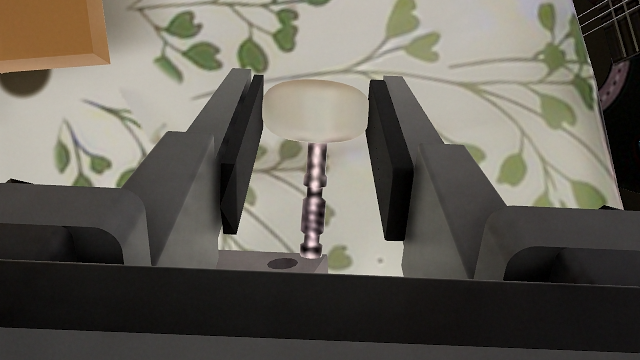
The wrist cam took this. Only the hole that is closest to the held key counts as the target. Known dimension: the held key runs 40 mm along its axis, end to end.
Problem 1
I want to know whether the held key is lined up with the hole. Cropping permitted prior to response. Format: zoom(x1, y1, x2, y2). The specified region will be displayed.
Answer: zoom(220, 80, 430, 290)
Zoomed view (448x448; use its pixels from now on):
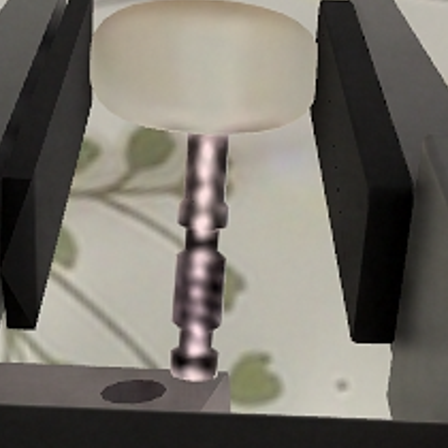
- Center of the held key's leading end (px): (193, 374)
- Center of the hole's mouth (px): (133, 391)
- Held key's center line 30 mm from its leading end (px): (208, 93)
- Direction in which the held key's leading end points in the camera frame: [-0.05, 0.99, 0.16]
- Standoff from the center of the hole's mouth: 3.7 mm
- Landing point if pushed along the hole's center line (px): (195, 406)
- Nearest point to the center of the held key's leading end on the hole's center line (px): (131, 360)

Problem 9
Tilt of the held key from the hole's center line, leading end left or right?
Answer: Left

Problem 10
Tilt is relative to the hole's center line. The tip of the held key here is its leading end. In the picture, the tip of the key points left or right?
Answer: left

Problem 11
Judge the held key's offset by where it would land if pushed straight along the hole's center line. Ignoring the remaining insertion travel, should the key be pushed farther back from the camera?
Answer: Yes.

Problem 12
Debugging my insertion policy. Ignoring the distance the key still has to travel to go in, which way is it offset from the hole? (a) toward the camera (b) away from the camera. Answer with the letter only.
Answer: a

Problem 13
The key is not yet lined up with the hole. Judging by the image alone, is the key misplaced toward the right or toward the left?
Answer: Toward the right

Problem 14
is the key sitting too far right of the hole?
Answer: yes

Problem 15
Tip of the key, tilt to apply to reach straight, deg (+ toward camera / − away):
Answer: -4°
